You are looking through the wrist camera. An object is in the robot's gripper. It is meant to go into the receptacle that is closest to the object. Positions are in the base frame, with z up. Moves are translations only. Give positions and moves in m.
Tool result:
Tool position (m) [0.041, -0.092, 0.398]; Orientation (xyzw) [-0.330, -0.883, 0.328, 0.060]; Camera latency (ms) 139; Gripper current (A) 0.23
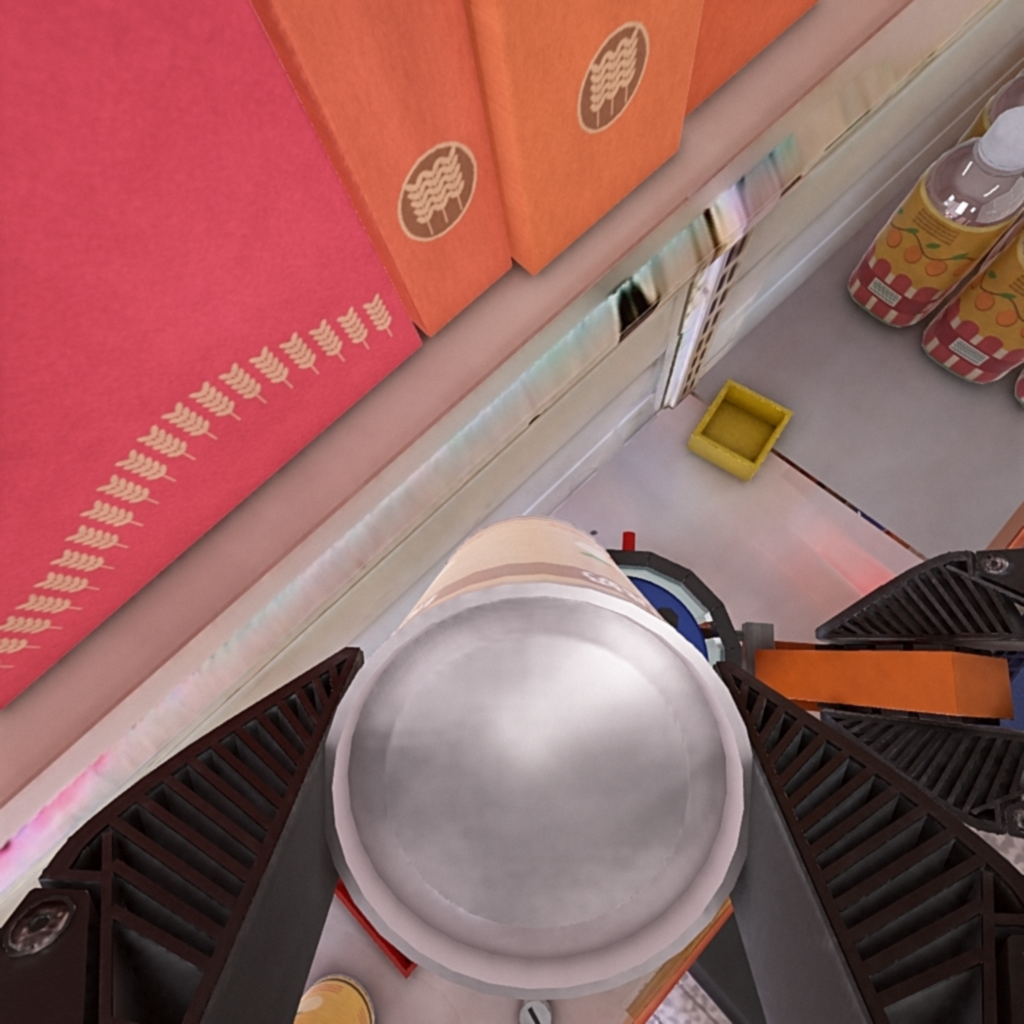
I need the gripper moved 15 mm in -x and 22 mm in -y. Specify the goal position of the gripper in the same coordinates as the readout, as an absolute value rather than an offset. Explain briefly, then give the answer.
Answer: Now at [0.041, -0.092, 0.398]
Move by [-0.015, -0.022, 0.000]
x: 0.041 - 0.015 = 0.026
y: -0.092 - 0.022 = -0.114
z: 0.398 + 0.000 = 0.398
=> [0.026, -0.114, 0.398]
